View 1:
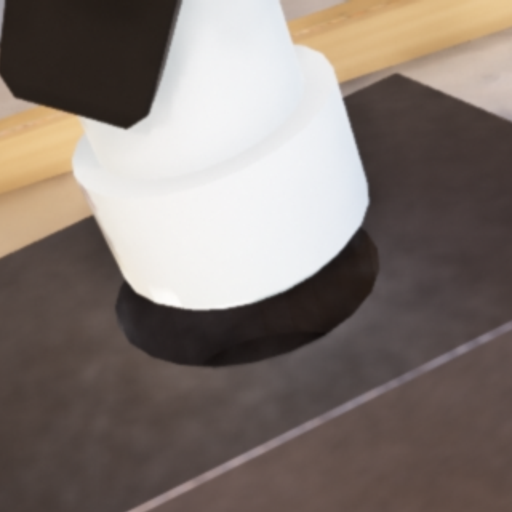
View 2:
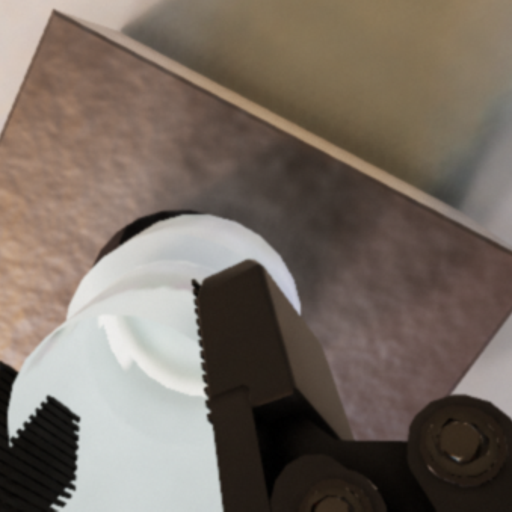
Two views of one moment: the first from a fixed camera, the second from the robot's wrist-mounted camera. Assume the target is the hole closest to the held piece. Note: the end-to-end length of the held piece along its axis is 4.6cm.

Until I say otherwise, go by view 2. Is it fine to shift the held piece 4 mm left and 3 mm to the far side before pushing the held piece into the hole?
No. Swing the held piece's rear end 5° right, pivoting on its leading end. Then make that move, and guide it straight in.
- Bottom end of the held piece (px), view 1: [243, 233]
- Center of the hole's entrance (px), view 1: [241, 279]
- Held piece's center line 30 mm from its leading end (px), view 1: [173, 51]
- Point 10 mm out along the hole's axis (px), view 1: [225, 222]
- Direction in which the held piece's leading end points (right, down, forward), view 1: [0.40, 0.72, 0.57]
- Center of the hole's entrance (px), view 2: [179, 309]
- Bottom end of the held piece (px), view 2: [199, 312]
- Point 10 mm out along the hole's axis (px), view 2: [171, 329]
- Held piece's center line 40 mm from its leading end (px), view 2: [137, 421]
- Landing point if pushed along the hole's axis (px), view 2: [202, 302]
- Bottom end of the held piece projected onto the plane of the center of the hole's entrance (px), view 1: [250, 260]
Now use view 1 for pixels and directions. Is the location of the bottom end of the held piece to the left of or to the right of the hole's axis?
Right
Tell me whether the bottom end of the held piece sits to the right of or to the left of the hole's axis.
Right
